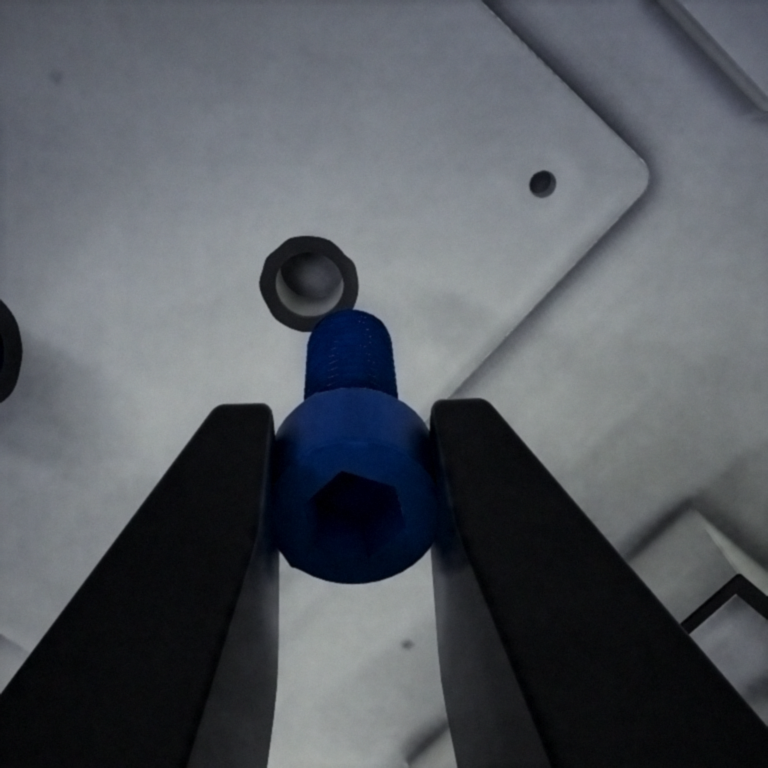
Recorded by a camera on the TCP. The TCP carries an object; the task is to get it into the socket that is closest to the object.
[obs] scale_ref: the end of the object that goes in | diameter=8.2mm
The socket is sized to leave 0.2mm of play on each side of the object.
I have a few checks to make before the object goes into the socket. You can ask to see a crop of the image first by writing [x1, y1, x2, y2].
[130, 180, 560, 610]
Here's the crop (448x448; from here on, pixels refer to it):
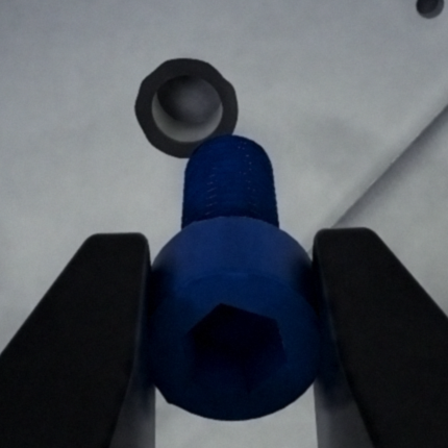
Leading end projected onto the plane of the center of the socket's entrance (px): (228, 95)

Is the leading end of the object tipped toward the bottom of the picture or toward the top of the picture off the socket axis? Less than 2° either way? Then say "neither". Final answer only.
Up

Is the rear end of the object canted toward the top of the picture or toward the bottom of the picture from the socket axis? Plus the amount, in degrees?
7° down
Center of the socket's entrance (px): (187, 110)
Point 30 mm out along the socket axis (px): (174, 192)

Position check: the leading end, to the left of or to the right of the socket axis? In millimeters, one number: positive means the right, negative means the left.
5.2

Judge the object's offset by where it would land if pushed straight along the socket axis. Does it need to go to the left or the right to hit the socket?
left
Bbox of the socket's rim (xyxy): [151, 75, 222, 144]
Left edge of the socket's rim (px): (151, 110)
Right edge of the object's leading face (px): (272, 170)
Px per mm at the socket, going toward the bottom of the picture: 7.8
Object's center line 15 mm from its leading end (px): (231, 252)
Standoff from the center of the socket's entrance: 29.5 mm

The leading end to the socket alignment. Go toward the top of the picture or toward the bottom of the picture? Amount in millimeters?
1.8 mm down

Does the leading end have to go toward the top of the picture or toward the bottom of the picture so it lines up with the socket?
Down
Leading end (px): (228, 171)

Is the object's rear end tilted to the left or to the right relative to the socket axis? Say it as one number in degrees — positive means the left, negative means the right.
-1
